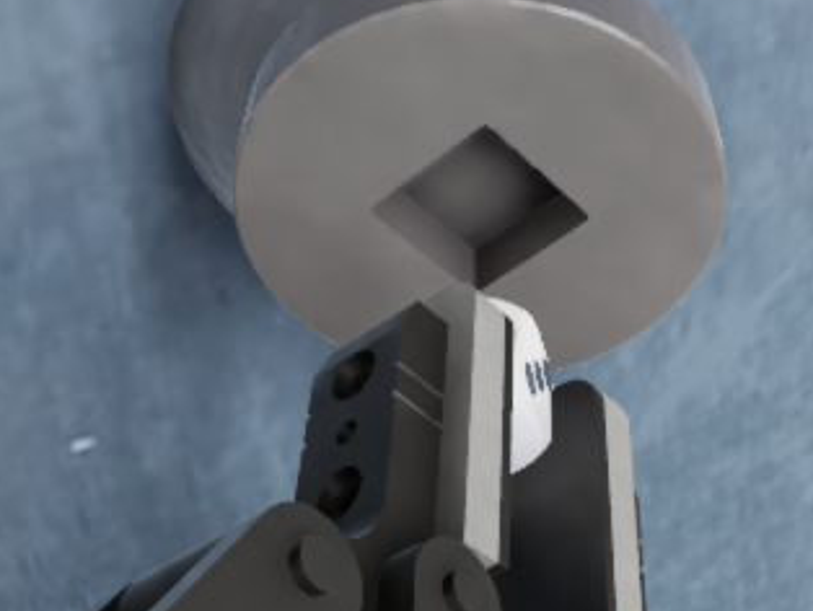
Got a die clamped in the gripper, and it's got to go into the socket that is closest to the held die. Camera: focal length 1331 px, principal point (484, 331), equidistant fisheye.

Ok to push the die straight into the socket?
No. Turn the die 25° counterclockwise, as seen from its rear end. Then push it straight in.
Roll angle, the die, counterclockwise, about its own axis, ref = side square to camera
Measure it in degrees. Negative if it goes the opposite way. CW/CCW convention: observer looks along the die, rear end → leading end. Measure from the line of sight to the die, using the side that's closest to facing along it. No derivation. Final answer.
19
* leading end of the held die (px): (476, 340)
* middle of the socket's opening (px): (479, 213)
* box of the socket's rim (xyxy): [367, 123, 591, 294]
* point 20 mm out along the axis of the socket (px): (480, 312)
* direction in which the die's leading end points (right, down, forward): [0.01, -0.72, 0.70]
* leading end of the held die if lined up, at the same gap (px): (480, 341)
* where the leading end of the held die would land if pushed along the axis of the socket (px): (476, 212)
